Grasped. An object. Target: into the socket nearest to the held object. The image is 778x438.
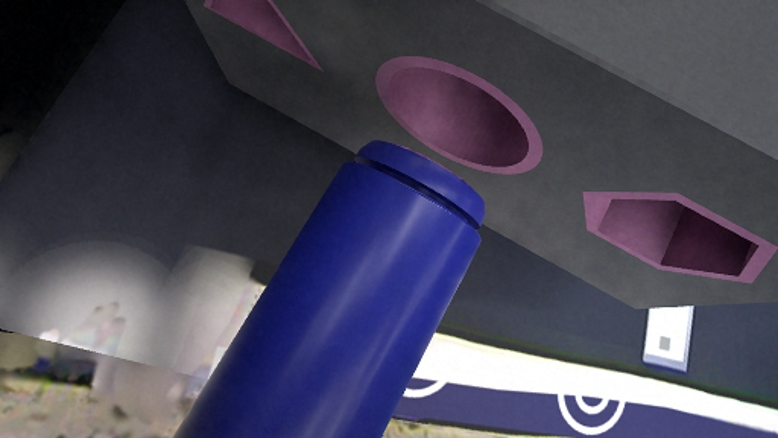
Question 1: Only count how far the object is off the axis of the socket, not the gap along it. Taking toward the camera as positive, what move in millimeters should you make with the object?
-5.3 mm
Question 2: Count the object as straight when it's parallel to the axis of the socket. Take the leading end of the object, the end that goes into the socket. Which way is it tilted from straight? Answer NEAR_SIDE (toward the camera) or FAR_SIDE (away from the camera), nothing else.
NEAR_SIDE
